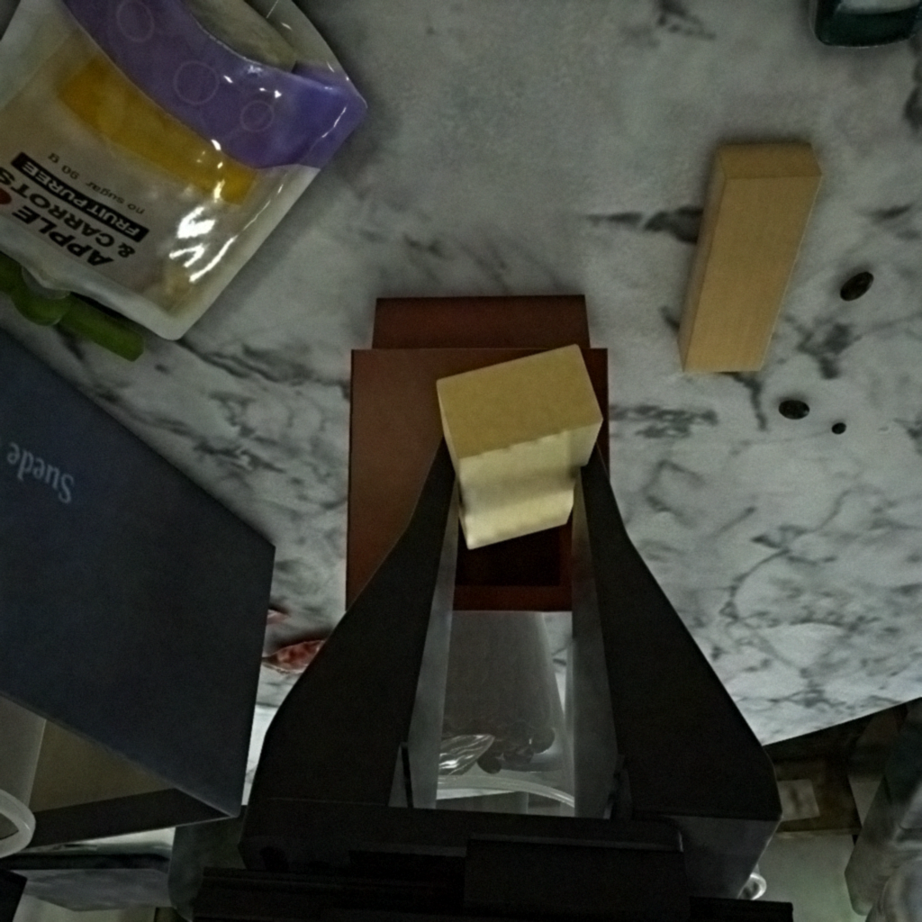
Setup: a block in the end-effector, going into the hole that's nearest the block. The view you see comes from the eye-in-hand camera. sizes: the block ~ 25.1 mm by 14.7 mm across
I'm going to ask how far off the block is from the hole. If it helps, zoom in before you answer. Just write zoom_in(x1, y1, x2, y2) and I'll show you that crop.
zoom_in(310, 310, 650, 650)
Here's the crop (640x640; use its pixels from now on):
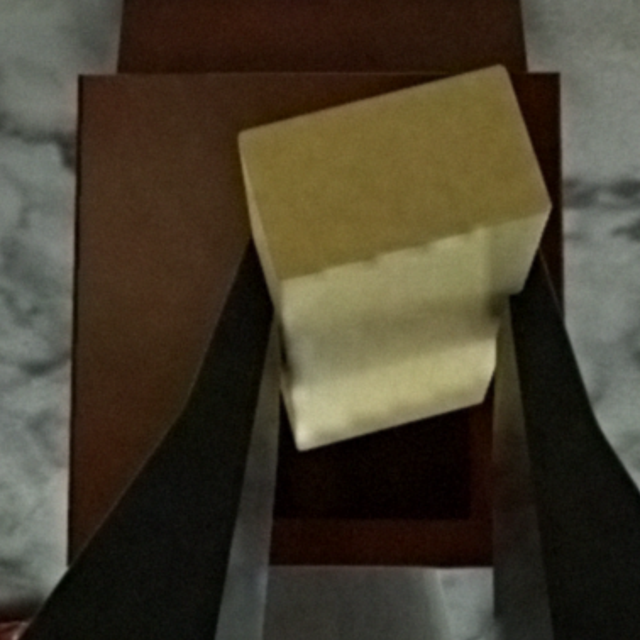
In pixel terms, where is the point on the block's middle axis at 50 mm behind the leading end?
x=386, y=255
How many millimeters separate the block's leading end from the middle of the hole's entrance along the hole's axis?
Can't tell exactly when looking along the axis: roughly 0 to 21 mm. A side view would settle it.
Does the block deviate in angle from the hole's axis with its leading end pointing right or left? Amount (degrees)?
0 degrees
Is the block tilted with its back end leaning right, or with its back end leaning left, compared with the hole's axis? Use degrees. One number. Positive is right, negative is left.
0
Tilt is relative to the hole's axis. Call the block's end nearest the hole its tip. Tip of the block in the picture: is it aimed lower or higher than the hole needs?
lower
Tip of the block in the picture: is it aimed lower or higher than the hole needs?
lower
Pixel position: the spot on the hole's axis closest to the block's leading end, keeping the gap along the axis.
x=369, y=439
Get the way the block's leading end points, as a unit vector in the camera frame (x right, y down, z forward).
[0.03, 0.30, 0.95]
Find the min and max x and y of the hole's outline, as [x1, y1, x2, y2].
[253, 365, 485, 519]
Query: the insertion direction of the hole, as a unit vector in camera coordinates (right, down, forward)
[0.04, 0.15, 0.99]
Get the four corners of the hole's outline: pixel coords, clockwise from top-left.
x=254, y=365, x=483, y=365, x=485, y=519, x=253, y=518
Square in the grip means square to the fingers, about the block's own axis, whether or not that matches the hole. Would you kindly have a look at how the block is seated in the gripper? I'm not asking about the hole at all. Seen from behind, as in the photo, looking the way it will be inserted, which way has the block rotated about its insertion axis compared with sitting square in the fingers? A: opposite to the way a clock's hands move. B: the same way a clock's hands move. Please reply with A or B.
A
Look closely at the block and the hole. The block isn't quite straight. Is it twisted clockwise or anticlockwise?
anticlockwise
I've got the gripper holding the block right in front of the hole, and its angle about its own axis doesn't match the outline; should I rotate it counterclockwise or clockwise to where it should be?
Rotate it 15° clockwise.
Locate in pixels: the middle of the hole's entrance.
x=368, y=441
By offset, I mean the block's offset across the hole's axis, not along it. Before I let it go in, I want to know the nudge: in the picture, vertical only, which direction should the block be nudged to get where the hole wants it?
Down
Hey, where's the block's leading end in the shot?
x=376, y=374
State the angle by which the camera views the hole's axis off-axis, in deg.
3 degrees
